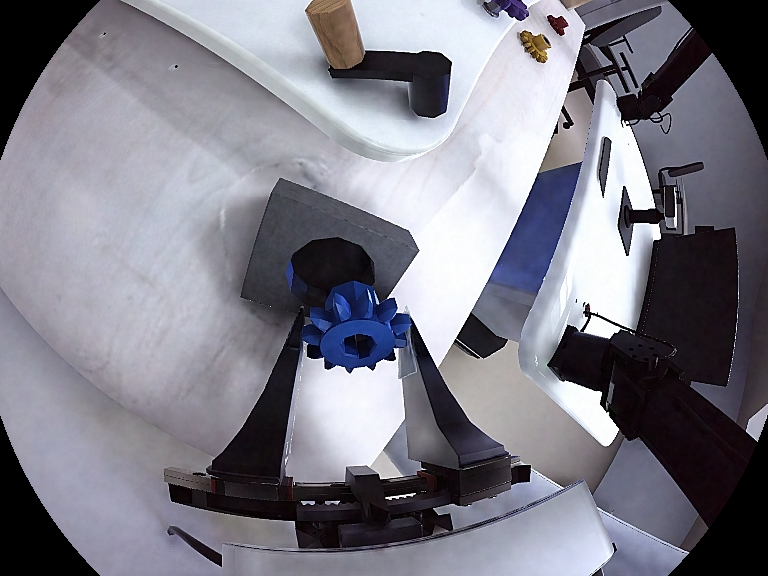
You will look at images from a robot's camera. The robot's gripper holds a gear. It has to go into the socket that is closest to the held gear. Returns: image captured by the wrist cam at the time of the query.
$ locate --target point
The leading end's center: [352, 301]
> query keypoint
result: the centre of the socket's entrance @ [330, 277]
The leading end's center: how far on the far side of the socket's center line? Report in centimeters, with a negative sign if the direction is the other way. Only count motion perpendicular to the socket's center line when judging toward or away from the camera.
1.2
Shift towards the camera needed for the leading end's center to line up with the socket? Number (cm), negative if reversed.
1.2
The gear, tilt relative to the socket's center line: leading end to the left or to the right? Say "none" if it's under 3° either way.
none
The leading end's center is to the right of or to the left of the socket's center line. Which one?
Right
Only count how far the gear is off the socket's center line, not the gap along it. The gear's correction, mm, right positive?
-10 mm
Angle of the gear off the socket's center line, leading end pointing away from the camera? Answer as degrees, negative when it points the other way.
-1
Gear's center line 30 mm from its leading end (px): [358, 346]
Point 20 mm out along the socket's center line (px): [331, 303]
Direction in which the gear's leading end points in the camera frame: [-0.17, -0.63, 0.76]
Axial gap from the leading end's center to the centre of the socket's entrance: 0.6 cm
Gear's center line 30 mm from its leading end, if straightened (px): [357, 346]
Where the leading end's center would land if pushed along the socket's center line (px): [351, 294]
